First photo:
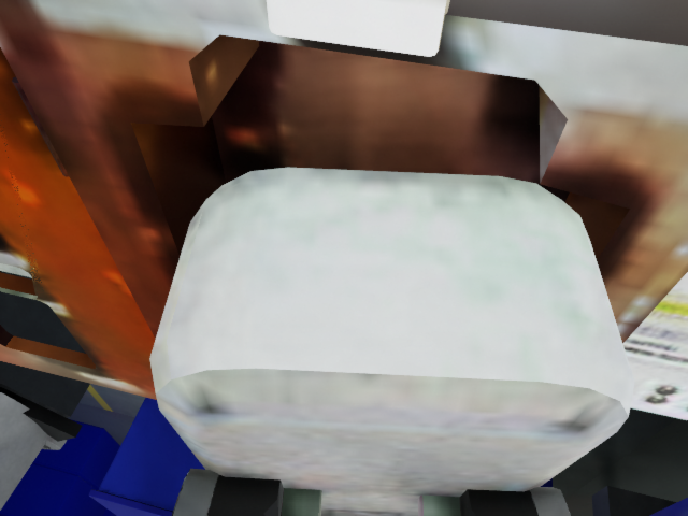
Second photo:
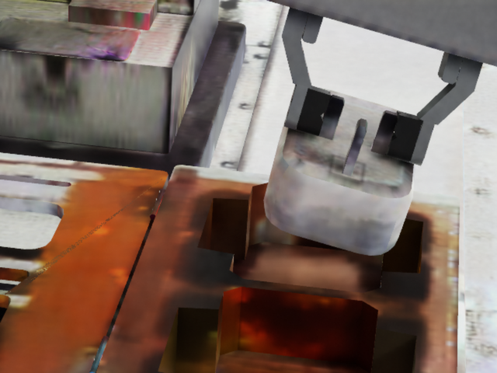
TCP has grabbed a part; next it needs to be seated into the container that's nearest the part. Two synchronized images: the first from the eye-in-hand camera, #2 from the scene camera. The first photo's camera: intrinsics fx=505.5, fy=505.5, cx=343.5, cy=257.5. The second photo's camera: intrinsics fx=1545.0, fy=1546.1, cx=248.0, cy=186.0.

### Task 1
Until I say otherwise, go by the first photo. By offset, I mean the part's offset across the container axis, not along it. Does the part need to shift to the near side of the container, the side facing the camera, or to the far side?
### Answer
far

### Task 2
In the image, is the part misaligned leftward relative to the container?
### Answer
No

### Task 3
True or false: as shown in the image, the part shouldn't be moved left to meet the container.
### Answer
False

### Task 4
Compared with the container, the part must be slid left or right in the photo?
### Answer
Left

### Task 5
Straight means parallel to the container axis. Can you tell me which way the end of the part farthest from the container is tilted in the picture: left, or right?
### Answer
Right

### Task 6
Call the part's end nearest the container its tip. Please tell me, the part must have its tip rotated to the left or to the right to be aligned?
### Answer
To the right.
